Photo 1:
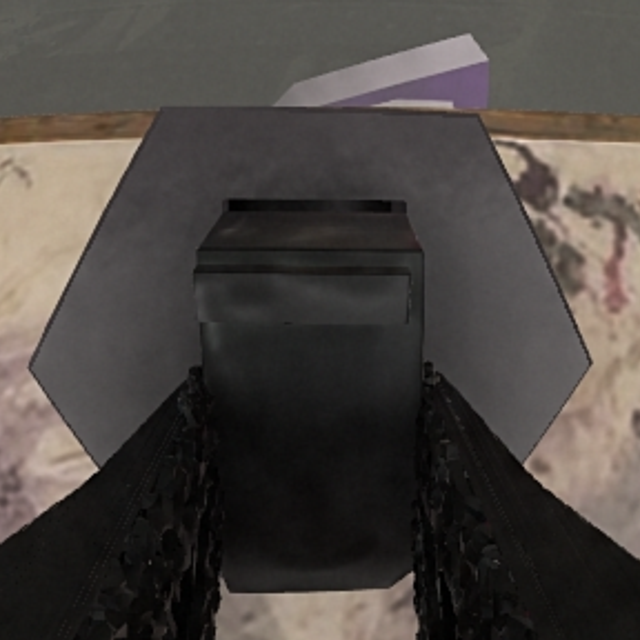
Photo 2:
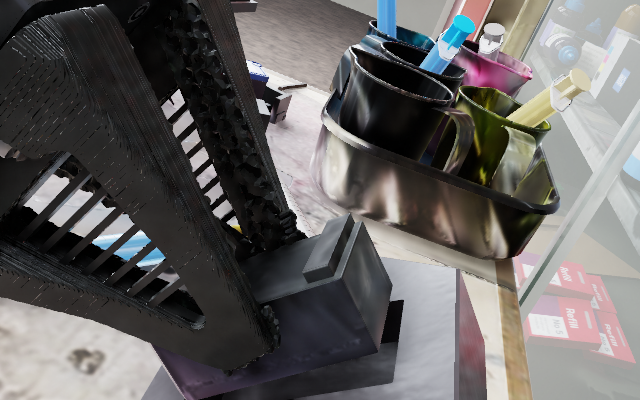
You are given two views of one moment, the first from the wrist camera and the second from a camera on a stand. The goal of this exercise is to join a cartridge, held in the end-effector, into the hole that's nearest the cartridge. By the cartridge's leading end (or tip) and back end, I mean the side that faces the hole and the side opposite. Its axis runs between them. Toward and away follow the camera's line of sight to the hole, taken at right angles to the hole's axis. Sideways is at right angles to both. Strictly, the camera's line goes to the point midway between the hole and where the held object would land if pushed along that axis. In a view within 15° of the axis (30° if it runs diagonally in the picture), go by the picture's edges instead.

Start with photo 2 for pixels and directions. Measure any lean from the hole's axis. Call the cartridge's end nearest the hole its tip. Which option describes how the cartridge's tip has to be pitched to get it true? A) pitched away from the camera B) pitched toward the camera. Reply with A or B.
A
